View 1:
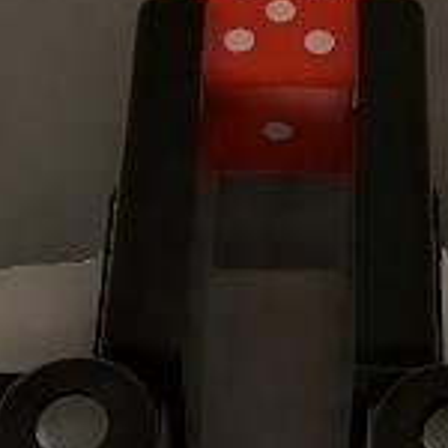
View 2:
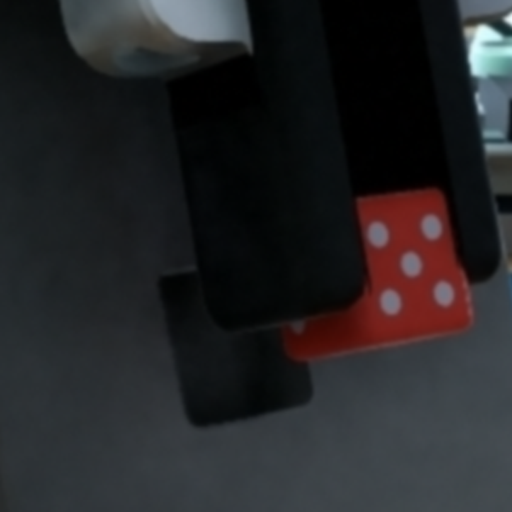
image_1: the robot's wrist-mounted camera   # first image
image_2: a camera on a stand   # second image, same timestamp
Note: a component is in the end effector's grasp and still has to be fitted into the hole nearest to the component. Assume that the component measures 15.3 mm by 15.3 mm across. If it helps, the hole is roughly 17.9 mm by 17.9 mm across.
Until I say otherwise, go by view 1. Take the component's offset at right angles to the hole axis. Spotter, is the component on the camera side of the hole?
Yes
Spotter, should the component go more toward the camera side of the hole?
No
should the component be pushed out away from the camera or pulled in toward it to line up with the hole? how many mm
pushed out away from the camera, 3 mm
